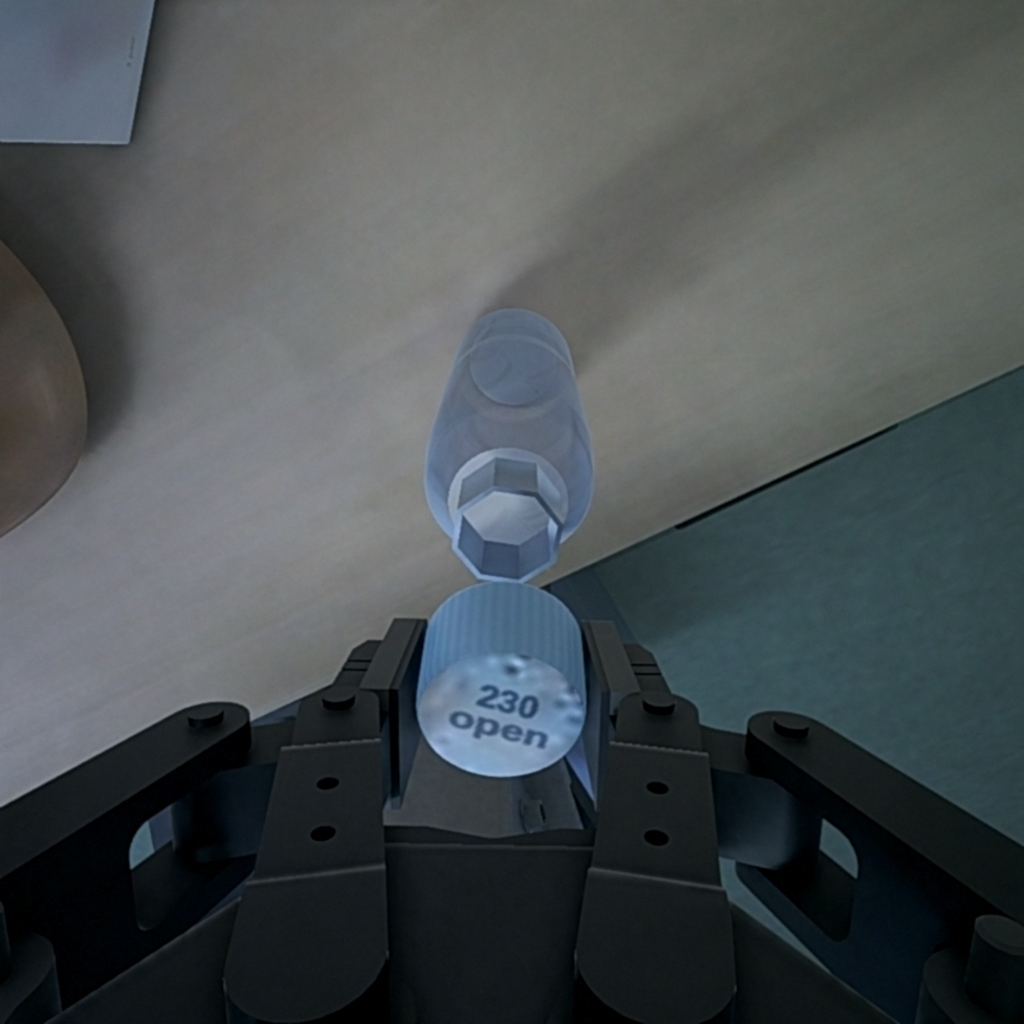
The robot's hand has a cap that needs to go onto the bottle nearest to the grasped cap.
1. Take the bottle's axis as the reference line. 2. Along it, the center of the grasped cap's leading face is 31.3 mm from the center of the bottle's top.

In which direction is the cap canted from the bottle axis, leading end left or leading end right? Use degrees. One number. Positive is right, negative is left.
0

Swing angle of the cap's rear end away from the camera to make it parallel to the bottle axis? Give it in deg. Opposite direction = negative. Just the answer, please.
-1

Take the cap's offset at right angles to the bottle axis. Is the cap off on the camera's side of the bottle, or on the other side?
the other side

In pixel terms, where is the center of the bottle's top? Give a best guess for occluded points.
(507, 537)

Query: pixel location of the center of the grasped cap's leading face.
(503, 644)

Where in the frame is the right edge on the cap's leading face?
(581, 647)

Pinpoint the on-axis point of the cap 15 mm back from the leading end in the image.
(501, 691)

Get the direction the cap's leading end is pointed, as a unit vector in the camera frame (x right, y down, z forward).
[0.01, -0.46, 0.89]

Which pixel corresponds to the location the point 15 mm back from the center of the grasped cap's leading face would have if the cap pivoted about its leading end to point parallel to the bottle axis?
(502, 690)

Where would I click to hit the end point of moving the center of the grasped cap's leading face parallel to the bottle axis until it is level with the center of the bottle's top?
(506, 570)
